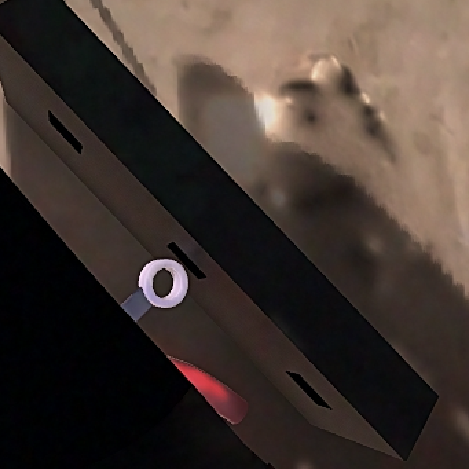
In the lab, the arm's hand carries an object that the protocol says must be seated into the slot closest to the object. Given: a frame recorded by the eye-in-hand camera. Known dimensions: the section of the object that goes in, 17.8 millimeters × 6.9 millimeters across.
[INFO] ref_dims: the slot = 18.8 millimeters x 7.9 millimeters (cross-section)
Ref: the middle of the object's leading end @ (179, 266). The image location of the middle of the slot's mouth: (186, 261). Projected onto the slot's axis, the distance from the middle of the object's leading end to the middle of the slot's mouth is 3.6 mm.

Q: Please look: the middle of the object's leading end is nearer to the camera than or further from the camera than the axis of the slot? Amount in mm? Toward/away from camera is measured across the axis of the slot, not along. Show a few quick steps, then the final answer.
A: Leading end at (179, 266), slot at (186, 261)
Gap along the axis ≈ 3.6 mm
Pushed straight in, it lands at (185, 260)
Its miss has a component of 0.2 px further from the camera
Scale that way ≈ 1.03 px/mm
Offset = 0.2 / 1.03 = 0.2 mm
So: further, 0.2 mm
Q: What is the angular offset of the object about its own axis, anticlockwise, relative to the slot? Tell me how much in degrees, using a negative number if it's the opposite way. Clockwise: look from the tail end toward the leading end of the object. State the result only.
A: -12
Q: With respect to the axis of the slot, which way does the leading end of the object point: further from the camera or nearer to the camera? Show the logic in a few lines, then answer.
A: If it were straight, the object would be seen about 68° from end-on
It's seen about 72° from end-on
Its tail end leans 72 - 68 = 4° further from the camera, so its leading end points nearer to the camera
So: nearer
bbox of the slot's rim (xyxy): [166, 240, 207, 280]
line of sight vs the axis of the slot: 67 degrees
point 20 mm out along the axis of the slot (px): (150, 297)
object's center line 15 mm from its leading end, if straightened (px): (152, 294)
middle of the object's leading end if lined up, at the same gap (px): (180, 267)
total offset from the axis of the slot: 0.3 mm
